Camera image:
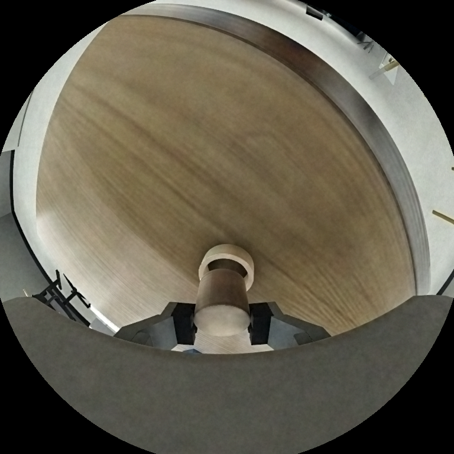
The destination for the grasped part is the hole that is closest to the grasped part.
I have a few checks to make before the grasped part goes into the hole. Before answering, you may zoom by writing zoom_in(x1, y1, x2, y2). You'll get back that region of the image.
zoom_in(140, 200, 280, 340)
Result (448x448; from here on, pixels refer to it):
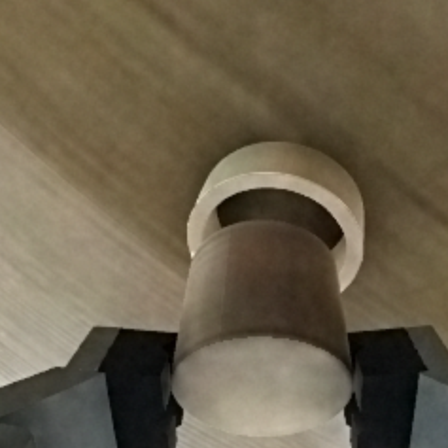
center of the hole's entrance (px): [273, 249]
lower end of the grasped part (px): [263, 275]
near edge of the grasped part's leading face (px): [276, 218]
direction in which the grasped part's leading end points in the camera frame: [-0.01, -0.37, 0.93]
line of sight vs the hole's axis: 39.6°
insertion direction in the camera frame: [0.13, -0.36, 0.93]
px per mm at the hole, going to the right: 4.5
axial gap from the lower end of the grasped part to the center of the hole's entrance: 13.8 mm
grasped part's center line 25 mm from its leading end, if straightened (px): [240, 373]
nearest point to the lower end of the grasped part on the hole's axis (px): [264, 290]
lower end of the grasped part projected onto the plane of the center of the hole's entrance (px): [273, 234]
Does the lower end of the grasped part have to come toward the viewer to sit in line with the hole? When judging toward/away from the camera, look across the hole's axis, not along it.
no
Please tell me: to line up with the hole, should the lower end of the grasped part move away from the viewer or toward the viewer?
away
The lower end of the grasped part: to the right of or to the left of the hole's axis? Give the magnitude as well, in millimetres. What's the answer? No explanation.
left, 0.9 mm
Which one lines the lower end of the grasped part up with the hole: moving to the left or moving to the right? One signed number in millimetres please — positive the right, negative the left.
0.9
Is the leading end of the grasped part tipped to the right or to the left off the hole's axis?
left
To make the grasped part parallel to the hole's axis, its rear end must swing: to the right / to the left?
left
